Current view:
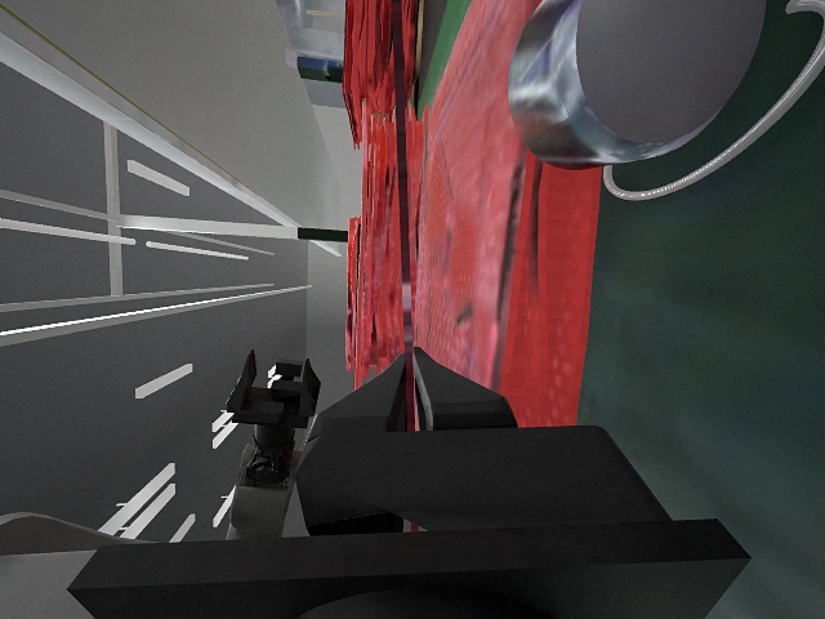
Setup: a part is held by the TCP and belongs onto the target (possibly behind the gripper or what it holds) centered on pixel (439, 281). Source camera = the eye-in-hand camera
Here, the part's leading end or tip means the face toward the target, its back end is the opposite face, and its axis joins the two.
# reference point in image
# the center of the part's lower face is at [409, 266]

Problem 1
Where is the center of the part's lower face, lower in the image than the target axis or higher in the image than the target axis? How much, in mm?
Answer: Higher, 8.8 mm
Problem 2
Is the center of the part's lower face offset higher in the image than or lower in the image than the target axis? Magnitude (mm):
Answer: Higher, 8.8 mm
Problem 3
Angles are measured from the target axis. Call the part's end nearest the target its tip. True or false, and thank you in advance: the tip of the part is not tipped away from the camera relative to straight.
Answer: True
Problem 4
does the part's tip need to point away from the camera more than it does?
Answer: yes
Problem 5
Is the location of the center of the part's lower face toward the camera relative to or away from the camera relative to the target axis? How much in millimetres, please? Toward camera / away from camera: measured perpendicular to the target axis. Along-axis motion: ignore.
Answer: Unclear from this view: somewhere between 8.0 mm toward and 8.0 mm away. A closer look or another angle would help.
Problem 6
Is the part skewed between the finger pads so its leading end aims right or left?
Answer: Right
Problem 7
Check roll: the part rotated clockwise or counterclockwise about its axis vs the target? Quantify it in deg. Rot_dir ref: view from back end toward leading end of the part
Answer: Clockwise, 4.3°
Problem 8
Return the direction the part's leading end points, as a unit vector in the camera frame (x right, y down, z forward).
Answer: [1.00, -0.03, 0.01]
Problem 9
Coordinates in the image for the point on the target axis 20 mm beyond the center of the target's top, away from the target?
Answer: [409, 280]
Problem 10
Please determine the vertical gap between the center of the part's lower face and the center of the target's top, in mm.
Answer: 20.1 mm
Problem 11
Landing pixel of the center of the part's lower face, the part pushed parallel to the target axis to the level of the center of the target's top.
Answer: [440, 268]
